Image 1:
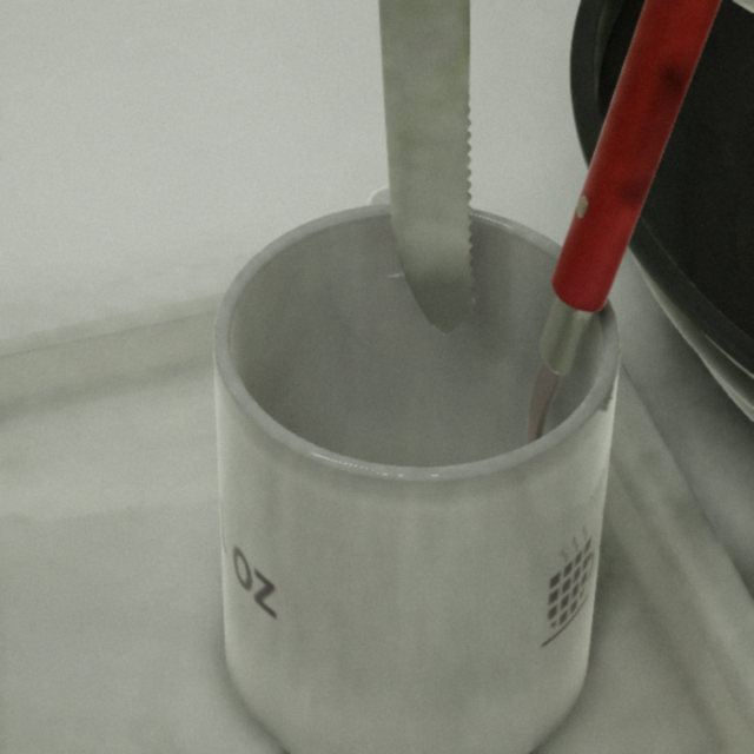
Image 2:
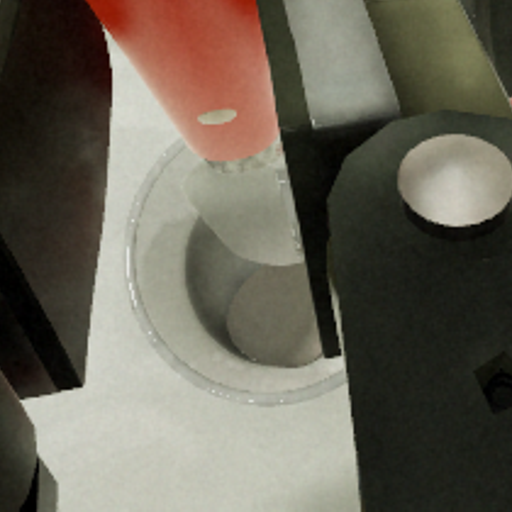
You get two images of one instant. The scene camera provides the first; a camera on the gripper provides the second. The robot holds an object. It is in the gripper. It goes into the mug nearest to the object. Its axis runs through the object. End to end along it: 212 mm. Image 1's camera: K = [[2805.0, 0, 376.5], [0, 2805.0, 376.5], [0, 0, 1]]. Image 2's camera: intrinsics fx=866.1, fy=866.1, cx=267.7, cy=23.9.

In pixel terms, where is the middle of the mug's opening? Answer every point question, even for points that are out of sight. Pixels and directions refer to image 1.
[417, 331]
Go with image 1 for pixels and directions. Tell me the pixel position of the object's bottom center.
[447, 332]
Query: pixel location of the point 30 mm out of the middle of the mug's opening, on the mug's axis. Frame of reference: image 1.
[420, 216]
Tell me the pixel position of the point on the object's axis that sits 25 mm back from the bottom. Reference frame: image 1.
[444, 229]
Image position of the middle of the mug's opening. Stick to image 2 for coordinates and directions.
[266, 248]
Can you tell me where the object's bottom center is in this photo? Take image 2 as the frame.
[284, 263]
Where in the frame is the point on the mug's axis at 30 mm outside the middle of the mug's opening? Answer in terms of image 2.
[259, 239]
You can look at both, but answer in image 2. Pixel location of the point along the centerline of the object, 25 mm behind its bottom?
[277, 246]
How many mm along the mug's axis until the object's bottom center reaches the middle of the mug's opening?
2.5 mm
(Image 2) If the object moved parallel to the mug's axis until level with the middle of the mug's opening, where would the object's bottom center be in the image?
[285, 263]
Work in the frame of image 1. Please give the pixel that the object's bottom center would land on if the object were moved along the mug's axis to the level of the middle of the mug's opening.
[447, 341]
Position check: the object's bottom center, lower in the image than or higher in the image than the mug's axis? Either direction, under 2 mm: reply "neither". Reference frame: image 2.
Lower
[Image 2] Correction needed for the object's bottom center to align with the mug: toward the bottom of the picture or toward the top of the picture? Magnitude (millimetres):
Up, 4.2 mm
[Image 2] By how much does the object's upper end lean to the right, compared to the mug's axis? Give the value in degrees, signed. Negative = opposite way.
-1.8
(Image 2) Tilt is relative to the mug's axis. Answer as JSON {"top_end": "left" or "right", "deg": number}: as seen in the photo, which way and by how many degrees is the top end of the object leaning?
{"top_end": "left", "deg": 1.8}
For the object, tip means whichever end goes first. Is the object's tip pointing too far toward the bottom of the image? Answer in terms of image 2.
Yes
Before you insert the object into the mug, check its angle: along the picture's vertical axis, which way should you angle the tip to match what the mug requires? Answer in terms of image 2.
Up
